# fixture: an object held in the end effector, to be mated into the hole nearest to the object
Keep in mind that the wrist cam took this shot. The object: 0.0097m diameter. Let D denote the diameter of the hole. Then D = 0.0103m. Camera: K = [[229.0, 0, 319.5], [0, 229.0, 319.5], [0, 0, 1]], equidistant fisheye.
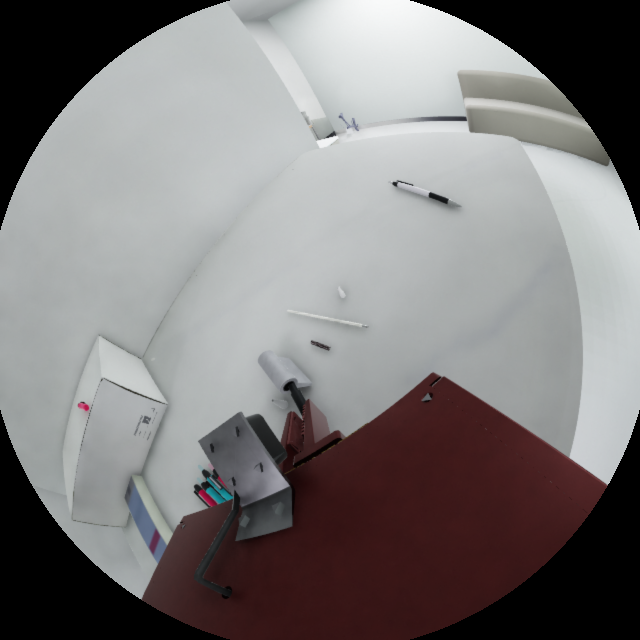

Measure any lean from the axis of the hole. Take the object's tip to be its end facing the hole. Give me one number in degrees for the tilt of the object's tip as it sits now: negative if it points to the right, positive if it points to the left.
-10.4°

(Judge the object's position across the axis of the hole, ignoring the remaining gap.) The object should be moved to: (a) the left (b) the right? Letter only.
a

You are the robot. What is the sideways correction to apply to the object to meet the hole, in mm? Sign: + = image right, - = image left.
-2.2 mm
